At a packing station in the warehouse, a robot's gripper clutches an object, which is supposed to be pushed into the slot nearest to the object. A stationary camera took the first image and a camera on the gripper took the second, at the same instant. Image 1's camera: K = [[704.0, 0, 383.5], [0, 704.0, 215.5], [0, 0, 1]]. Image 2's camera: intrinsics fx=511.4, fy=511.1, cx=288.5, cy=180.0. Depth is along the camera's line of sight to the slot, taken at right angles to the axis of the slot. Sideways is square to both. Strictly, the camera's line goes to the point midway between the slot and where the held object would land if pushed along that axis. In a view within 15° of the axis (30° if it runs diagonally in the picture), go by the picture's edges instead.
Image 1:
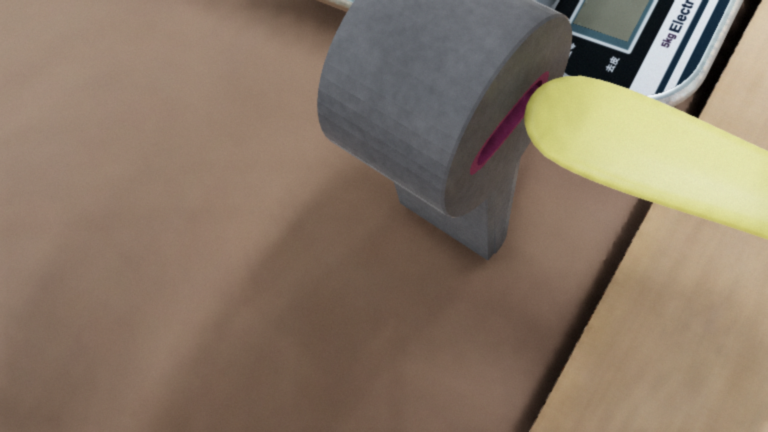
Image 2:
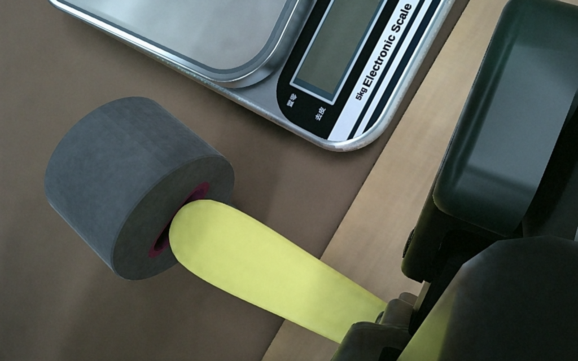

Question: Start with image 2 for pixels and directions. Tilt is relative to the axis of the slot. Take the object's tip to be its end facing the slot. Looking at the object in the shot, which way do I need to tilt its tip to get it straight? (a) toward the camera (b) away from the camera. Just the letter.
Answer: b
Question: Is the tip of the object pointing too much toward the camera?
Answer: Yes
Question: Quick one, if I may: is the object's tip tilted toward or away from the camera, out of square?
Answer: Toward
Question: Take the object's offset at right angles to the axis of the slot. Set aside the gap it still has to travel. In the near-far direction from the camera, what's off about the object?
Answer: It's too near the camera.
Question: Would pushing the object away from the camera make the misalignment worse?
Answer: No
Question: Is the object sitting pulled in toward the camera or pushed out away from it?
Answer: Pulled in toward the camera, 8.9 mm.
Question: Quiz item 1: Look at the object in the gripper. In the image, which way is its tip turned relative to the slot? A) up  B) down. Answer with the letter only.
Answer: B
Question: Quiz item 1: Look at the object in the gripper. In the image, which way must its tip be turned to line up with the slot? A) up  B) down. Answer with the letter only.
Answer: A
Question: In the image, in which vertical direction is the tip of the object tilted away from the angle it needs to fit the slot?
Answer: Down
